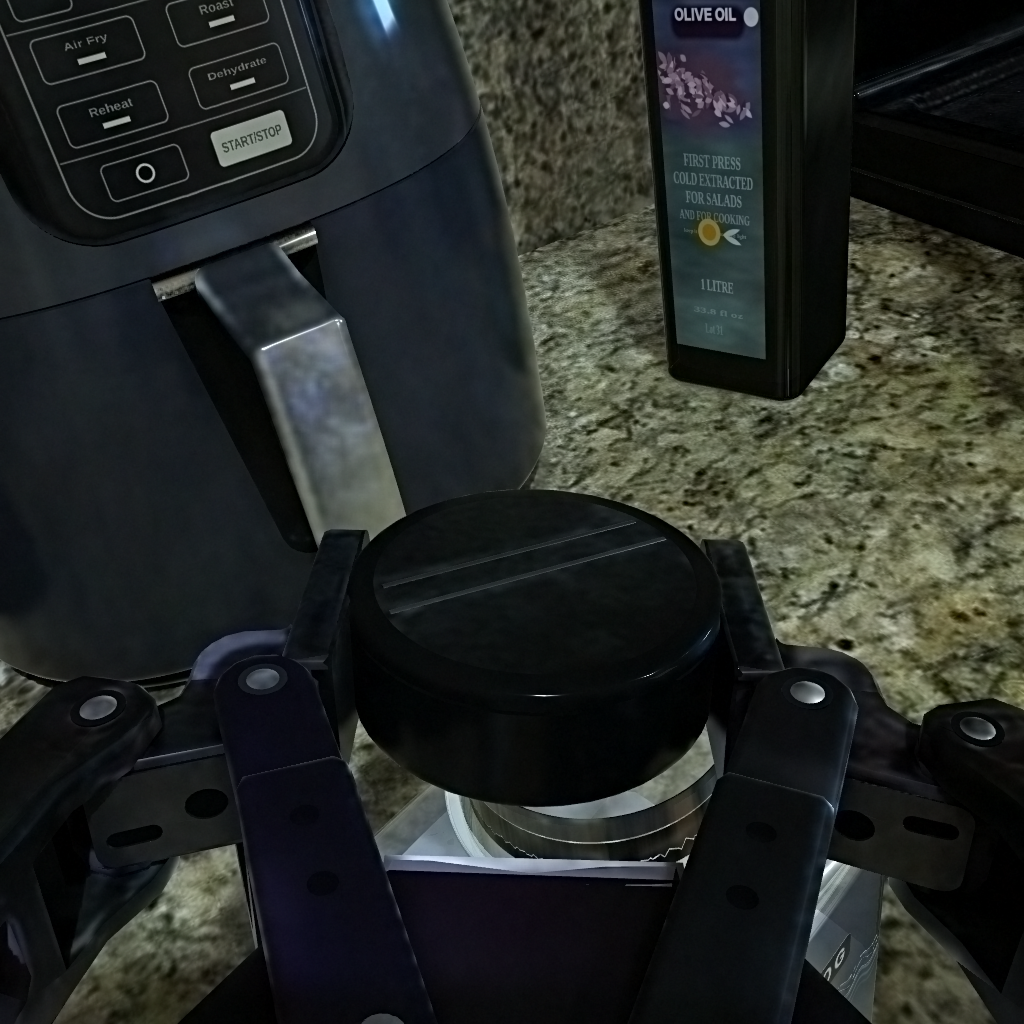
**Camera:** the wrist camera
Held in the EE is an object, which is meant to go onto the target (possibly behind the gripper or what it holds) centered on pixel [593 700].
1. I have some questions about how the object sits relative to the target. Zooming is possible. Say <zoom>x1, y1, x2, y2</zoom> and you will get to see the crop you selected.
<zoom>240, 404, 860, 1024</zoom>
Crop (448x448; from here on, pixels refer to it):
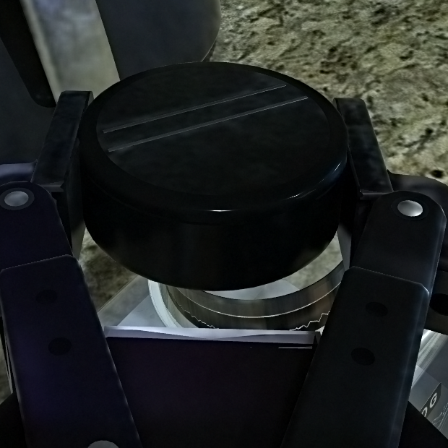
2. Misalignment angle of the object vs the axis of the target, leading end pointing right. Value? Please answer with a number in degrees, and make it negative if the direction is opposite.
-10
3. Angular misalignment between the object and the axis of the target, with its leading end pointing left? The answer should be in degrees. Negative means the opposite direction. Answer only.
+10
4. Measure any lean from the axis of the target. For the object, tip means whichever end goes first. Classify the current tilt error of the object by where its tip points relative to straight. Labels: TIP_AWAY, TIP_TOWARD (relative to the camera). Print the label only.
TIP_TOWARD
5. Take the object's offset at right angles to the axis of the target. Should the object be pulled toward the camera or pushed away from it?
pushed
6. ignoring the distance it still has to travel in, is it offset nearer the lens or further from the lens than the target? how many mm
nearer the lens, 3 mm
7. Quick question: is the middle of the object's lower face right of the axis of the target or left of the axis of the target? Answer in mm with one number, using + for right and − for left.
-9
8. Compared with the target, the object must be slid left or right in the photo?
Right
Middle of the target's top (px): x=255, y=213
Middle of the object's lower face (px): x=210, y=199
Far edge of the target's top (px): x=240, y=141
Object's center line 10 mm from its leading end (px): x=211, y=161
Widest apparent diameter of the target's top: 218 px
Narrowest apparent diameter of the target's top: 164 px
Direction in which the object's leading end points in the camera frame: [-0.01, 0.87, 0.49]
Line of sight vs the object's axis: 52 deg
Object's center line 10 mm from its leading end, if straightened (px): x=203, y=165
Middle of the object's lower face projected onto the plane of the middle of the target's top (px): x=217, y=231
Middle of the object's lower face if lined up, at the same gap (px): x=250, y=181
